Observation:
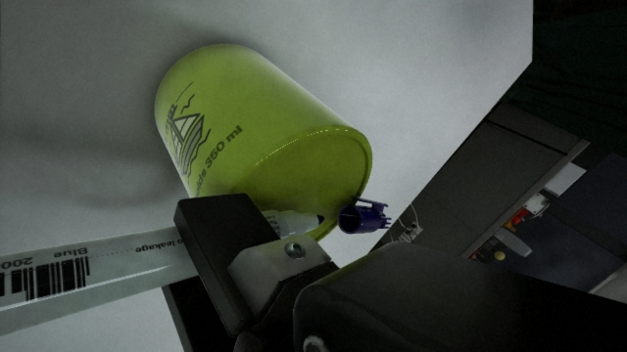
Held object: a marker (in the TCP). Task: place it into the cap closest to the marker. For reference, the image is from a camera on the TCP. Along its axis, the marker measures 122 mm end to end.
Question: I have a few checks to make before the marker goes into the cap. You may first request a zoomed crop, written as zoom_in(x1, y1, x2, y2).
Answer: zoom_in(270, 160, 380, 270)
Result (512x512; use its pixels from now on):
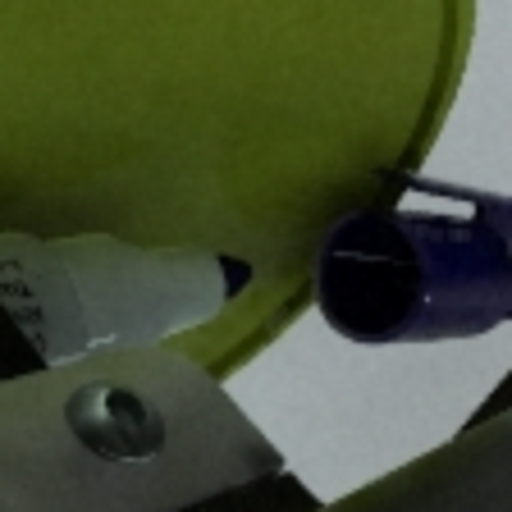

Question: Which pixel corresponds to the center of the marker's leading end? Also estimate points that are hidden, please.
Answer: x=247, y=271

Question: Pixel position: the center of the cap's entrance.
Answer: x=367, y=274

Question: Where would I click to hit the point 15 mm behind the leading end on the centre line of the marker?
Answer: x=140, y=296

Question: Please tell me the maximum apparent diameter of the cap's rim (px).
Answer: 118

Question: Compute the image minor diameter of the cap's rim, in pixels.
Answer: 100

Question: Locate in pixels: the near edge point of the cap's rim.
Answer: x=419, y=276

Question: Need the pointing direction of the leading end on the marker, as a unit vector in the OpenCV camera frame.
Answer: [0.67, -0.03, 0.74]

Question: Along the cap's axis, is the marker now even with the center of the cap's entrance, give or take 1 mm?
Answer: No

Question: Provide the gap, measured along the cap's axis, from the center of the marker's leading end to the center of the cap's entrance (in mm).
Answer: 23.0

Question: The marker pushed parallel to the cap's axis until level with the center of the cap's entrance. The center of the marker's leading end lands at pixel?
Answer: x=369, y=274

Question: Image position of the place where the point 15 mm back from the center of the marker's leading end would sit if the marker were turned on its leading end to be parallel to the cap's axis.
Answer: x=146, y=268

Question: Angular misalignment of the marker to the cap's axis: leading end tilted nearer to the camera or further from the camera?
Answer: Nearer

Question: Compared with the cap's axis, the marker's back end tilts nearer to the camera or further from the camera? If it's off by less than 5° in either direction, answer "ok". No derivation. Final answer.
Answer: ok

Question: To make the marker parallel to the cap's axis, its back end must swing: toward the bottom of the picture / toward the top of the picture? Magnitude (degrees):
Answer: 9.5° up
